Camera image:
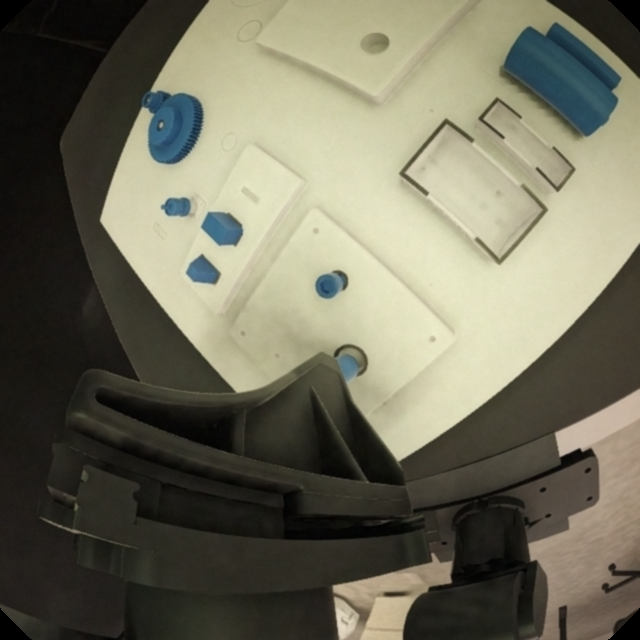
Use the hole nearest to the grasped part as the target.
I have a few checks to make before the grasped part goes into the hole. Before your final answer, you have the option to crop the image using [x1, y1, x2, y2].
[320, 320, 420, 420]
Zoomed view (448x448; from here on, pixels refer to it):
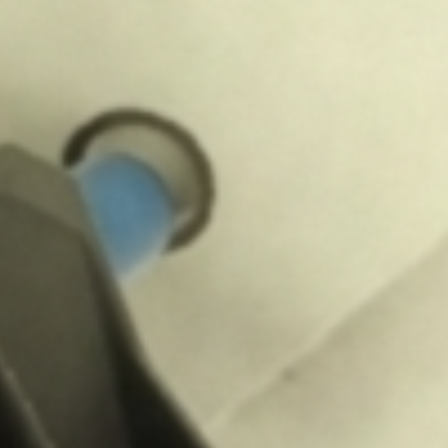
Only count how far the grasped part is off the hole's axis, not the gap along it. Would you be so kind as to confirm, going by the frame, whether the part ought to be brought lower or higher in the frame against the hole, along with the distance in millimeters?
Higher, 1.7 mm
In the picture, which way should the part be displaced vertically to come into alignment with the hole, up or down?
Up
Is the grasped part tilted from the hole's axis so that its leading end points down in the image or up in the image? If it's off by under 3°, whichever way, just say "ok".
down
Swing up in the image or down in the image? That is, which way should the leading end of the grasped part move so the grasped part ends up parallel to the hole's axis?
up
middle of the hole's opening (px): (138, 183)
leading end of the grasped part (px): (119, 209)
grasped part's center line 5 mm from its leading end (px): (104, 219)
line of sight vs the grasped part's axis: 28°
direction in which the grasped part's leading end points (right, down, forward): [0.47, -0.13, 0.87]
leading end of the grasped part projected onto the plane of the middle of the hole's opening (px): (131, 194)
